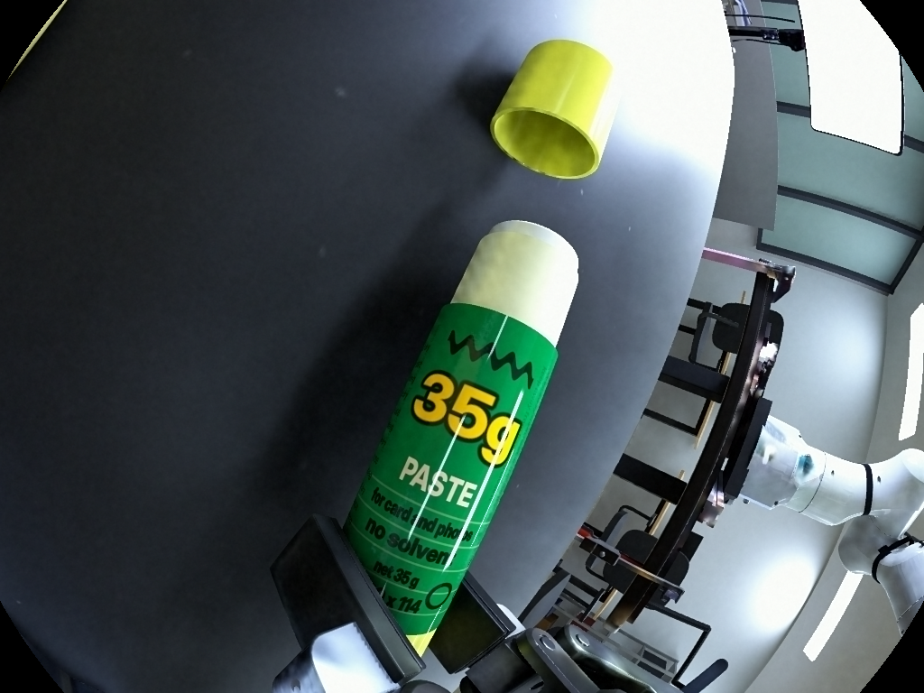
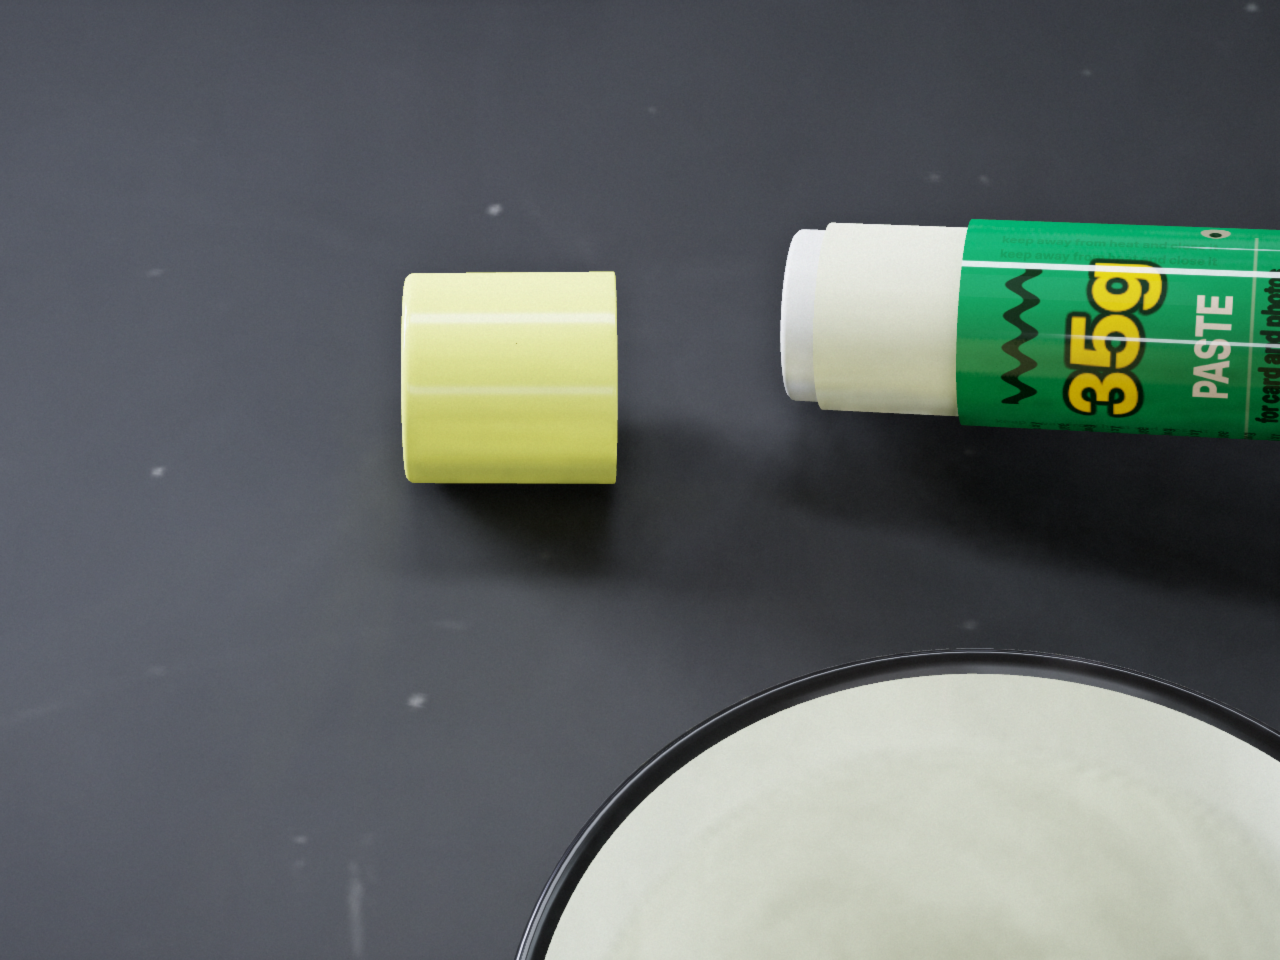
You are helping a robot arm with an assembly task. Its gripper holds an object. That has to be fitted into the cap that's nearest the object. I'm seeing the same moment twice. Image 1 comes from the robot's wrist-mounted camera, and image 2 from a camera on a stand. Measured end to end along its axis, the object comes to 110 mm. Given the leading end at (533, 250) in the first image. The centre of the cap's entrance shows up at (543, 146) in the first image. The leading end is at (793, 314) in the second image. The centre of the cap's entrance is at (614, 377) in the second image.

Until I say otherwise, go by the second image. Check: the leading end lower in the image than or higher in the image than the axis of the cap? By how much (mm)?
Higher, 9.0 mm
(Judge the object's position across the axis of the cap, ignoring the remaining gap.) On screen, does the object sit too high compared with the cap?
Yes
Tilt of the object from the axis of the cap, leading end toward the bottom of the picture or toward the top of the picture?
Up
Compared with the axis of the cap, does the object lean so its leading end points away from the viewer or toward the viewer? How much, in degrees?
Away, 14°
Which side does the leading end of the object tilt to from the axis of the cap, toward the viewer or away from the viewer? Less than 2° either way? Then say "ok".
Away
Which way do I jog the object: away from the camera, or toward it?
toward
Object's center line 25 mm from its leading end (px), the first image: (498, 334)
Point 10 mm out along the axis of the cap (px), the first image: (531, 175)
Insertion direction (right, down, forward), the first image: [0.39, -0.92, -0.01]
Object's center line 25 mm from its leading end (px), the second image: (966, 322)
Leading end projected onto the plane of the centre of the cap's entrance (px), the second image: (613, 315)
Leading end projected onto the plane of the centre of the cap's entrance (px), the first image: (564, 171)
